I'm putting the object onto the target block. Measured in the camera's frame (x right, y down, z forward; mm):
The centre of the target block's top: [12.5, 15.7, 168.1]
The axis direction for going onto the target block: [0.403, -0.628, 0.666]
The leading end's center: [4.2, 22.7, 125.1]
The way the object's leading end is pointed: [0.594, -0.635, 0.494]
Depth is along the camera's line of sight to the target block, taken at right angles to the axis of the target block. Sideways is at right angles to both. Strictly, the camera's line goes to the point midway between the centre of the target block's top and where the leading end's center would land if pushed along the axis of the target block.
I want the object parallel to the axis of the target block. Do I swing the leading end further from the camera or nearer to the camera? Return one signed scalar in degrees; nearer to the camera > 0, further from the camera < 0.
-10

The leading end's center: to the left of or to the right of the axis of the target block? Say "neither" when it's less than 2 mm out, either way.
neither

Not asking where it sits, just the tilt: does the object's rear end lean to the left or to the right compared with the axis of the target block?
left

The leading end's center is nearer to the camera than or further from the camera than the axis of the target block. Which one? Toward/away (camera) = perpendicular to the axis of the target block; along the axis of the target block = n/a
nearer
